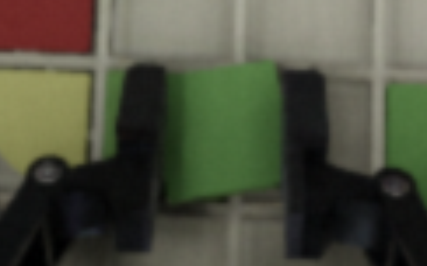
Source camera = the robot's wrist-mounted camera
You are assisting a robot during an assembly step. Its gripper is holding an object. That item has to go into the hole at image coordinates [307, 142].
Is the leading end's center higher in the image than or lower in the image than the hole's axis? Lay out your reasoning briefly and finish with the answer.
Leading end at [222, 133], hole at [307, 142]
Gap along the axis ≈ 5.9 mm
Pushed straight in, it lands at [222, 132]
Its miss has a component of 10.0 px up in the image
Scale that way ≈ 4.85 px/mm
Offset = 10.0 / 4.85 = 2.1 mm
Answer: higher
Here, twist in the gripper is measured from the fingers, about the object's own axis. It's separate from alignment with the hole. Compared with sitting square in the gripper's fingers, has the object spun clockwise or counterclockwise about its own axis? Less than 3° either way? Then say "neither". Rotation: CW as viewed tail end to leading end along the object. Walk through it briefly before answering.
Across its leading end, its midline runs from [160, 142] to [285, 123]
Square in the fingers, that would run from [159, 131] to [286, 135]
So it's rolled about 11° counterclockwise
Answer: counterclockwise
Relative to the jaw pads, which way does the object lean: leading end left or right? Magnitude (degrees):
Can't tell exactly from this view: somewhere between 19° left and 25° right. A closer look or another angle would help.
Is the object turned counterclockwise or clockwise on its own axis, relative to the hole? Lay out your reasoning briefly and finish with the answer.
Across its leading end, its midline runs from [160, 142] to [285, 123]
Matched to the hole, that would run from [159, 130] to [286, 135]
So it's rolled about 11° counterclockwise
Answer: counterclockwise
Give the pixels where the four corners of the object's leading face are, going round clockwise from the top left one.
[152, 83], [273, 64], [297, 185], [168, 205]
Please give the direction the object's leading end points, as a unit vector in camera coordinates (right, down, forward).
[0.05, 0.44, 0.90]
